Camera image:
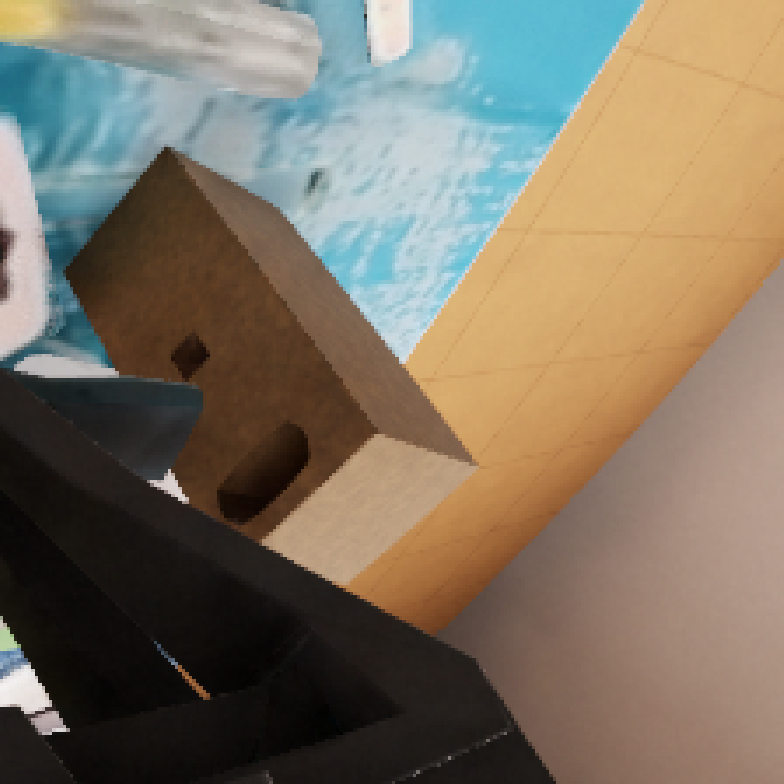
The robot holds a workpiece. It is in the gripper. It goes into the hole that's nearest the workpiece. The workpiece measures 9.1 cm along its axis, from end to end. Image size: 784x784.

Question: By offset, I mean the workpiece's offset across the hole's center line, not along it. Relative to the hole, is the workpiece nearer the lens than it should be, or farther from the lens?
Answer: Nearer
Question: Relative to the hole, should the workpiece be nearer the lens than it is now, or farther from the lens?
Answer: Farther
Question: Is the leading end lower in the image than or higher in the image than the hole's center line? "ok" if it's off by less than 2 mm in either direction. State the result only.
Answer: higher
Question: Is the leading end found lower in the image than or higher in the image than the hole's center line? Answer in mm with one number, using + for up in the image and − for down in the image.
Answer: +3.2
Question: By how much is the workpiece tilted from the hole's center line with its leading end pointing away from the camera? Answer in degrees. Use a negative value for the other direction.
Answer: -19
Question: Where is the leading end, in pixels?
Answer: [179, 434]
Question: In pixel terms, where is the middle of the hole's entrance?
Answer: [263, 474]
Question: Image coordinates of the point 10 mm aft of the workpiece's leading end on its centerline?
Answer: [116, 424]
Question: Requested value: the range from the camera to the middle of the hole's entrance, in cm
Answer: 15.7 cm
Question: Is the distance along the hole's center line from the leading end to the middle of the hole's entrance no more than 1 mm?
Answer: no
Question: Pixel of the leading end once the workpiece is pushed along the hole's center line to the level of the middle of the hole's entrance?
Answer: [278, 458]
